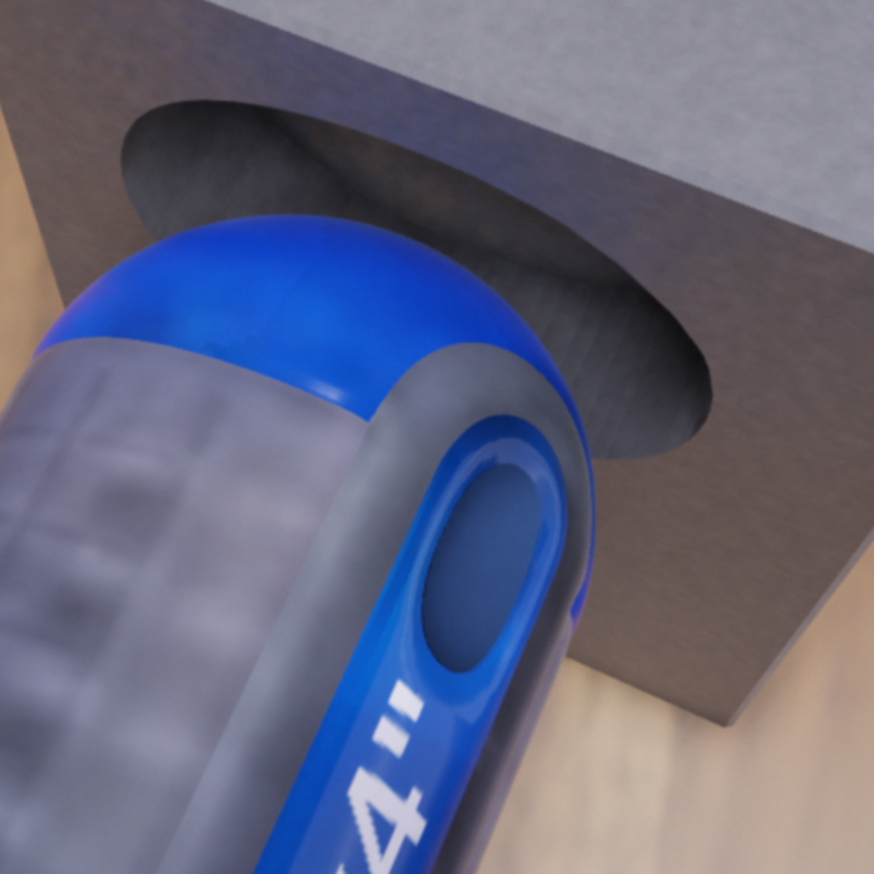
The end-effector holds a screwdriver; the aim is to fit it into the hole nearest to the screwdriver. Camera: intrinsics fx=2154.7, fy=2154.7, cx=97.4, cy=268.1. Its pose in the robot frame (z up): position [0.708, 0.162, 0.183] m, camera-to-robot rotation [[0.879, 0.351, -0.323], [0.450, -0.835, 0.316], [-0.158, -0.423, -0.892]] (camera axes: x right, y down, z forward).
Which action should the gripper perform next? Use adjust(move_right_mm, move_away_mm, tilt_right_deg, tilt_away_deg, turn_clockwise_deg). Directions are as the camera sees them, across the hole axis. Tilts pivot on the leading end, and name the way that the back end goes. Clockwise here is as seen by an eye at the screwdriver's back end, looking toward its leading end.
adjust(0.3, 2.0, 0, 7, 0)
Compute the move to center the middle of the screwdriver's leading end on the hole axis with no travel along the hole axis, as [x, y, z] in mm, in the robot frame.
[-0.1, 0.0, -2.0]
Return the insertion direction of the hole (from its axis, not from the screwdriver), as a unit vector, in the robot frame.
[0.00, 1.00, 0.00]
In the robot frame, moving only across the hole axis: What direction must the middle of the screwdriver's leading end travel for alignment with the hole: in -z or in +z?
-z
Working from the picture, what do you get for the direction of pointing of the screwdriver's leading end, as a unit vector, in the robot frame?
[-0.02, 0.99, -0.12]
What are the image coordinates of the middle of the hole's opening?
[403, 292]
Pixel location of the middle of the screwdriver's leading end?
[400, 285]
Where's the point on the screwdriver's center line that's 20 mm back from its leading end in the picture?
[259, 575]
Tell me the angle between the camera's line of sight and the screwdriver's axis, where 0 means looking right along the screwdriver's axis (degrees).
61.6
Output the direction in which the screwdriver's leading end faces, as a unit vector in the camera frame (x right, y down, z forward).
[0.45, -0.79, 0.42]
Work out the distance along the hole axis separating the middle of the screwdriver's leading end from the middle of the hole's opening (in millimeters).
0
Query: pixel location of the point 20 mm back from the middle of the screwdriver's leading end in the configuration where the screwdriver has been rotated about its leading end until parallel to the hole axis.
[255, 586]
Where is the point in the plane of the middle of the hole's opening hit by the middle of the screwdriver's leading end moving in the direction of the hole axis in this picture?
[403, 279]
